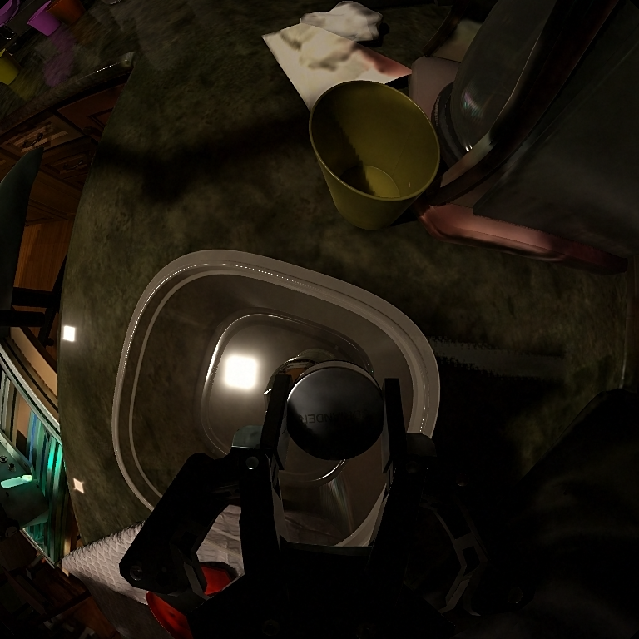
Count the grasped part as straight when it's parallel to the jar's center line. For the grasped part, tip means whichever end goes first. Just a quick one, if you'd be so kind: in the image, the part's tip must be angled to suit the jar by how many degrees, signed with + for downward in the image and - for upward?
+3°
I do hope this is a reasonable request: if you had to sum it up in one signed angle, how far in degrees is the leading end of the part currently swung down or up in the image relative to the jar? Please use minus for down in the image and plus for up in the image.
+3°
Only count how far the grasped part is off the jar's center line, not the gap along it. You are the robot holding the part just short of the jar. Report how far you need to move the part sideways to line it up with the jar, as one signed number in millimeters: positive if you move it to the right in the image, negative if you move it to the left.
-17.8 mm
